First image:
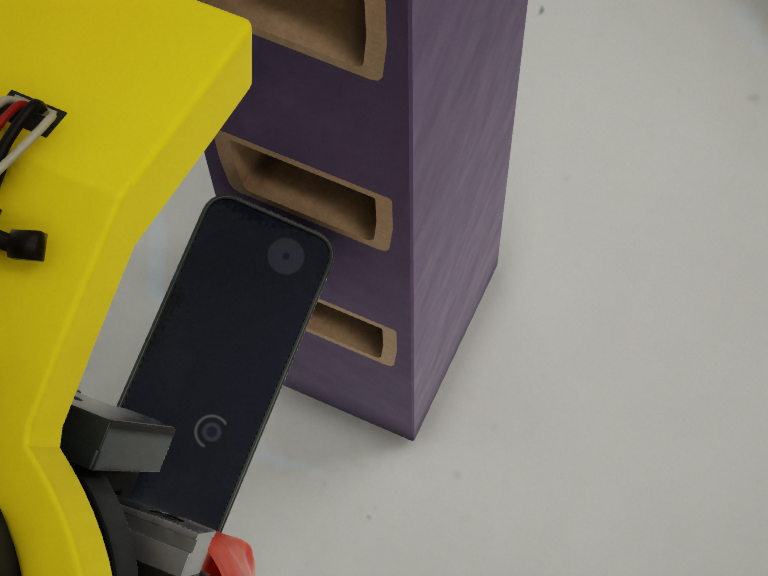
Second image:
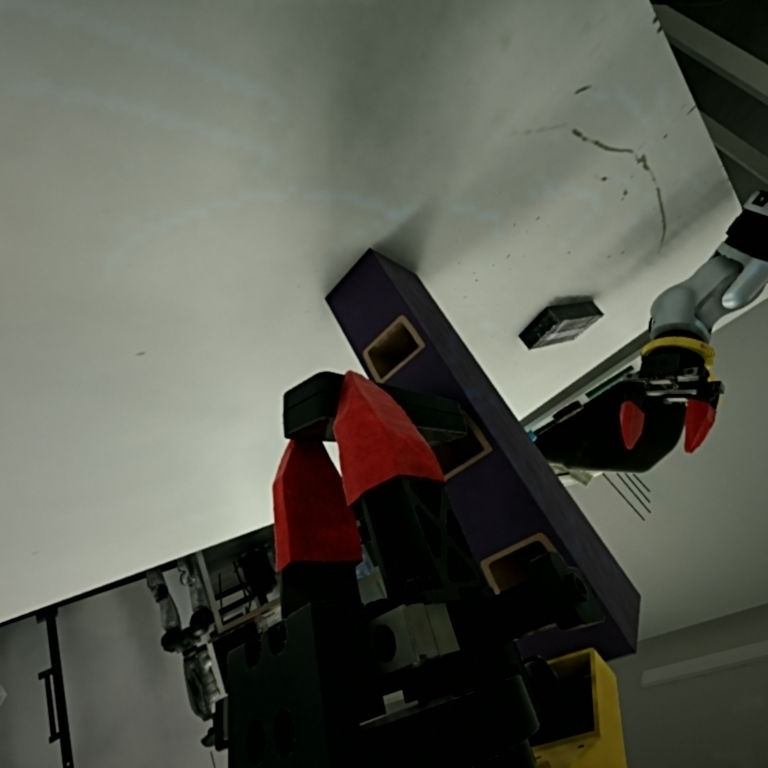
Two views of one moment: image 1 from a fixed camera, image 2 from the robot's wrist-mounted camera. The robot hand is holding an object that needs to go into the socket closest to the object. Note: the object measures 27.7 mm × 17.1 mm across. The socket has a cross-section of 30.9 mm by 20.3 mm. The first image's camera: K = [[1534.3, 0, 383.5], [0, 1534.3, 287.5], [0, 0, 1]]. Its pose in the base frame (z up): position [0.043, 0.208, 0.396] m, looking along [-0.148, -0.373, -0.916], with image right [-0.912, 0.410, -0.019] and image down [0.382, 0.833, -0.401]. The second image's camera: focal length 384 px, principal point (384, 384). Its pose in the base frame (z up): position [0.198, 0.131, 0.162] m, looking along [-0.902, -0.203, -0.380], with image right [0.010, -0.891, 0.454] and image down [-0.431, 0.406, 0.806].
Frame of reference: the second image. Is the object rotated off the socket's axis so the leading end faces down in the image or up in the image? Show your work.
Leading end at (444, 425)
50 mm back along its center line: (377, 415)
If it were straight, that would be at (388, 429)
The difference has a component of 15.1 px up in the image
At about 2.45 px/mm, that's 15.1 / 2.45 = 6.2 mm
Its rear end leans asin(6.2 / 50) = 7° that way, so its leading end points down in the image
So: down
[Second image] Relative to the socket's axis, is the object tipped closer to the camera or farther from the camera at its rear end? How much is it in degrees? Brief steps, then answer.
Leading end at (444, 425)
50 mm back along its center line: (377, 415)
If it were straight, that would be at (388, 429)
The difference has a component of 11.1 px farther from the camera
At about 2.0 px/mm, that's 11.1 / 2.0 = 5.6 mm
Its rear end leans asin(5.6 / 50) = 6° that way, so its leading end points closer to the camera
So: 6° farther
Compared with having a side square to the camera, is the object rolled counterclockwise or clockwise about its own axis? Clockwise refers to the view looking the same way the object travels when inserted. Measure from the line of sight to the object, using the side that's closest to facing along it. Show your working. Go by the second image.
Across its leading end, its midline runs from (441, 409) to (448, 441)
Square to the camera, that would run from (446, 409) to (442, 441)
So it's rolled about 24° counterclockwise
So: counterclockwise
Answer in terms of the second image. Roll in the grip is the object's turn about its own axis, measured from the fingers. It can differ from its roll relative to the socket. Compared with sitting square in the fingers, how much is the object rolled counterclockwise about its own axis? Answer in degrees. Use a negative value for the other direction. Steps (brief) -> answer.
Across its leading end, its midline runs from (441, 409) to (448, 441)
Square in the fingers, that would run from (437, 412) to (452, 439)
So it's rolled about 17° clockwise
So: -17
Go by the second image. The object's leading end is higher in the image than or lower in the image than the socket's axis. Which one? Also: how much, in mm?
11.6 mm higher
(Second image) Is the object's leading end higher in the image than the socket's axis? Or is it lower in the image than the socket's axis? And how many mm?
11.6 mm higher
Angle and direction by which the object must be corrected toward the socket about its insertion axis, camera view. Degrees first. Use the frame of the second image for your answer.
16° counterclockwise
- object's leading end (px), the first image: (273, 222)
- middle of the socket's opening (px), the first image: (305, 192)
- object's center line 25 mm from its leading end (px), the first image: (225, 335)
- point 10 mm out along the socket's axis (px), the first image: (282, 234)
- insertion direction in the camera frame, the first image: [0.42, -0.83, 0.36]
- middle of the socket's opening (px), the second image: (449, 447)
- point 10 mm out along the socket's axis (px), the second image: (440, 449)
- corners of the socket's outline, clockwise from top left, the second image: (418, 446), (462, 414), (484, 449), (437, 480)
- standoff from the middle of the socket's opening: 4.2 mm
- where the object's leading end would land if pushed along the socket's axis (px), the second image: (448, 425)
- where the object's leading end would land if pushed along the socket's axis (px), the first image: (282, 205)
